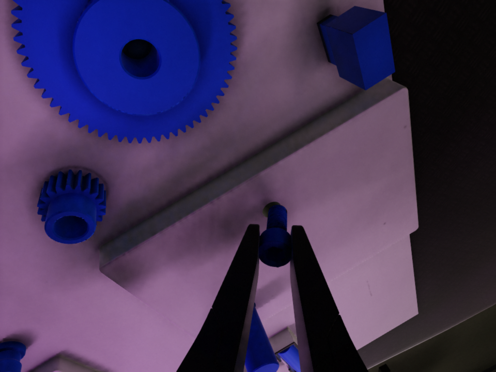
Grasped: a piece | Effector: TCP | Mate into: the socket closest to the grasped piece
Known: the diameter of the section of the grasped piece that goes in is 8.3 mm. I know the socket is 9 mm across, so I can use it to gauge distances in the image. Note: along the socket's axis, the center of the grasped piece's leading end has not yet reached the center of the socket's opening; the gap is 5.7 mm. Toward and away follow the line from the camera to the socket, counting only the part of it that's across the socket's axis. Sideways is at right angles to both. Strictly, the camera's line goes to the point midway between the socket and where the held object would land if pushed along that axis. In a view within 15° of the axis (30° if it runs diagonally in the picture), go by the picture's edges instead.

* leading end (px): [277, 211]
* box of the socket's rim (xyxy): [263, 202, 280, 217]
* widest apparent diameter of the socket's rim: 19 px
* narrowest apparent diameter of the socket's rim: 14 px
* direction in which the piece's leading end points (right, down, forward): [0.13, -0.49, 0.86]
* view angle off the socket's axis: 46.4°
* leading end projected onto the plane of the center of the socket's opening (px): [272, 204]
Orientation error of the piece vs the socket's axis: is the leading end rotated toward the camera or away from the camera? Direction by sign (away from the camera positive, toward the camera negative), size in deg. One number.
+19.0
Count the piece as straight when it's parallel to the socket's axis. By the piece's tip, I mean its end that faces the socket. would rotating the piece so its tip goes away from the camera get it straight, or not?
no
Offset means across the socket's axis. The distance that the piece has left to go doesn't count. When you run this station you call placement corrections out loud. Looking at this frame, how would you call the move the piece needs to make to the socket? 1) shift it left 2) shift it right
1
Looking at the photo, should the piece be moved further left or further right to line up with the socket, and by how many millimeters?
Further left, 2 mm
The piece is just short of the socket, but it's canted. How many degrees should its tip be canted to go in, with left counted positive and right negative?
+20.5°
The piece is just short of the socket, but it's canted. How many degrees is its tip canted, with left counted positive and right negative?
-20.5°
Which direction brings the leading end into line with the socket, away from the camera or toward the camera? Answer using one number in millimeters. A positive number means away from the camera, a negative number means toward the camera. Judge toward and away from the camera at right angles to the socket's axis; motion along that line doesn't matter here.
+3
